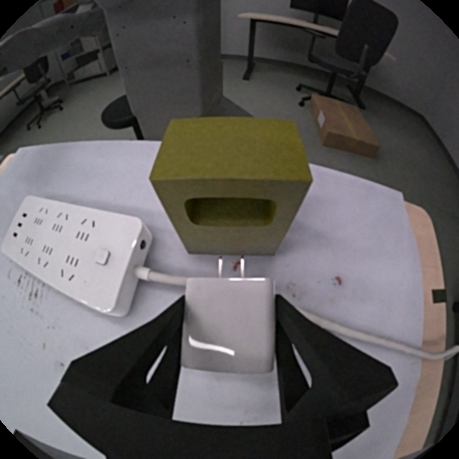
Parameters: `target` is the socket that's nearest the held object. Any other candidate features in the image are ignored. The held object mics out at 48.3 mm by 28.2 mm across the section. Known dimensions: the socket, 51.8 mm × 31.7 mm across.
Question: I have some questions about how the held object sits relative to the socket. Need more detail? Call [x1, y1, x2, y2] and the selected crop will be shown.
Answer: [130, 170, 390, 430]
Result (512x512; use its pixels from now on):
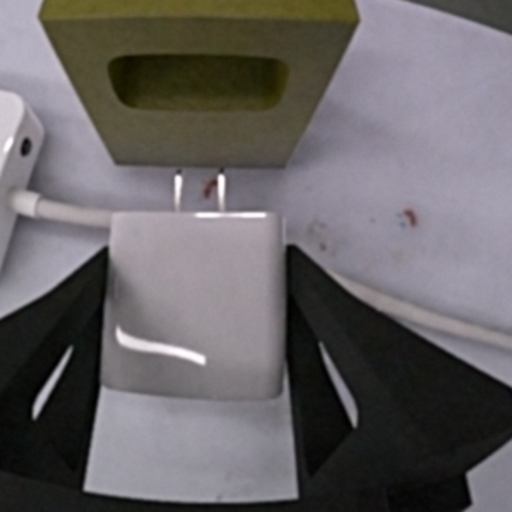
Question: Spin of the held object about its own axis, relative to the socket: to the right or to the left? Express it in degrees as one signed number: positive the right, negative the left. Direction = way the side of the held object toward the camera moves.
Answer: -7.8
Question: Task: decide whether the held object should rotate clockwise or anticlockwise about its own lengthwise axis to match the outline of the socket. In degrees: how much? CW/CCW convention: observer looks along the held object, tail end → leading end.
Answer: clockwise, 7.8 deg
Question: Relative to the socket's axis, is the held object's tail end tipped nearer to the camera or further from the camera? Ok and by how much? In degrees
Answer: further, 0.7 deg
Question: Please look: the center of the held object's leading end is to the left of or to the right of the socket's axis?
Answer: right
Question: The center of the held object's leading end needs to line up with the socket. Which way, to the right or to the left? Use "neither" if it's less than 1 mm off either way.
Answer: left
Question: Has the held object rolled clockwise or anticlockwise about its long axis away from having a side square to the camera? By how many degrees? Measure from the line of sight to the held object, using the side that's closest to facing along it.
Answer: anticlockwise, 8.6 deg
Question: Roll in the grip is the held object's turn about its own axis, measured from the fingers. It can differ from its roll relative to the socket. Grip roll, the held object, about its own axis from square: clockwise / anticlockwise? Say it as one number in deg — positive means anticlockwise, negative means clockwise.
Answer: 8.5
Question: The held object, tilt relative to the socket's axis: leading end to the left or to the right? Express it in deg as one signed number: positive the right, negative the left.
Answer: 0.4
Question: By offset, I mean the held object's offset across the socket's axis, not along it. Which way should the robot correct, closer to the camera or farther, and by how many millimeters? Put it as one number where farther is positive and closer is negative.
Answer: -14 mm
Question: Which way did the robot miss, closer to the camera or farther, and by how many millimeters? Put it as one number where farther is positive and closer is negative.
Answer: +14 mm
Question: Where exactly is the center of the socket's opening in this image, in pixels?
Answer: (198, 85)
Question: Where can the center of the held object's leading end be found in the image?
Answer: (201, 170)
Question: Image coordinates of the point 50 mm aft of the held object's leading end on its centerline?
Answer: (195, 340)
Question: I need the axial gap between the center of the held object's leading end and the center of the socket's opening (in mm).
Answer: 21 mm
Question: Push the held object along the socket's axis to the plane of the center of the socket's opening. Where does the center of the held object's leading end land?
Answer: (202, 109)
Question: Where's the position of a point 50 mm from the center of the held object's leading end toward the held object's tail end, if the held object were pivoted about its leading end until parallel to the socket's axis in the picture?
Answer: (196, 340)
